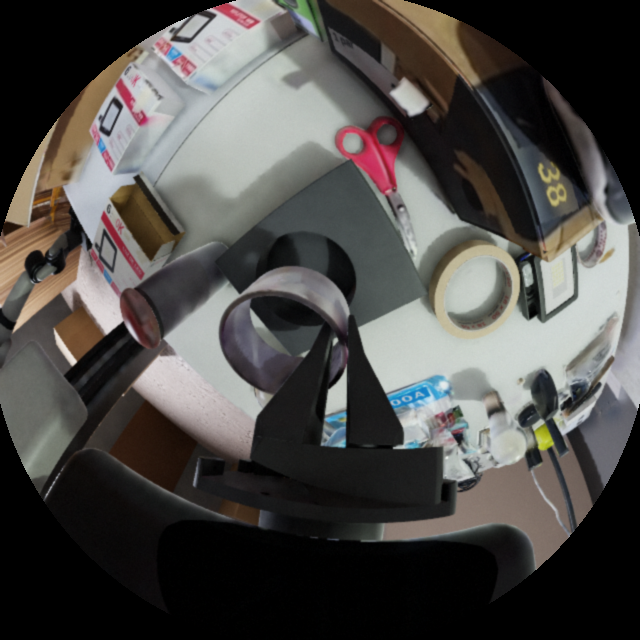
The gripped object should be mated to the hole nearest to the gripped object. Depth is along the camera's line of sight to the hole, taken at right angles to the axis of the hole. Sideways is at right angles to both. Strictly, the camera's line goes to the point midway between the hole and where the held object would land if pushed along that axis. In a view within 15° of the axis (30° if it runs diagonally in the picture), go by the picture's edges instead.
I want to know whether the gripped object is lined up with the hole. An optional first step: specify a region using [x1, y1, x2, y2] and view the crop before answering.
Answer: [240, 180, 450, 390]
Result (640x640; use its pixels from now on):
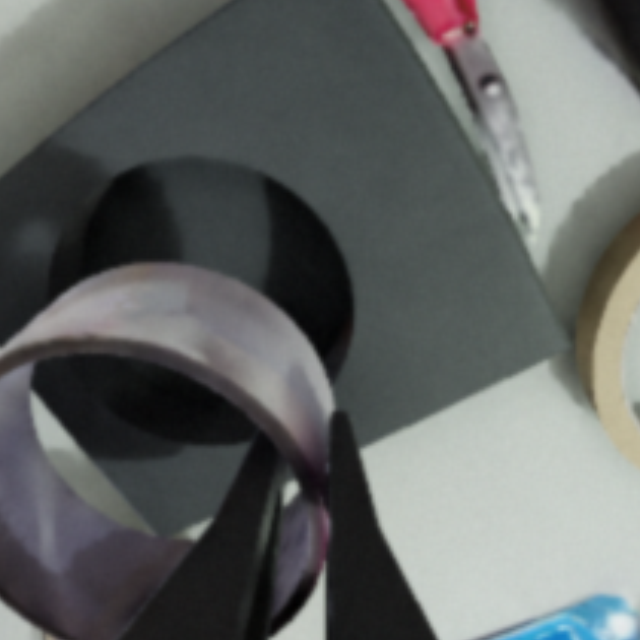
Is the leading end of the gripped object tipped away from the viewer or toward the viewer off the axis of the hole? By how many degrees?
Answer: Away, 2 degrees
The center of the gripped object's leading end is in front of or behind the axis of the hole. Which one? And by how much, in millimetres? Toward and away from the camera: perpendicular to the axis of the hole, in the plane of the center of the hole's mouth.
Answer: Behind, 18.3 mm
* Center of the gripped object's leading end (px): [169, 420]
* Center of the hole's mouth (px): [194, 312]
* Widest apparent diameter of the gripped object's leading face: 324 px
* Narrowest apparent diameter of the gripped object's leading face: 276 px
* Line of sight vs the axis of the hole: 25 degrees
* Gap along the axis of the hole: 22.3 mm
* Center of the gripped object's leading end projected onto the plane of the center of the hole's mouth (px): [189, 378]
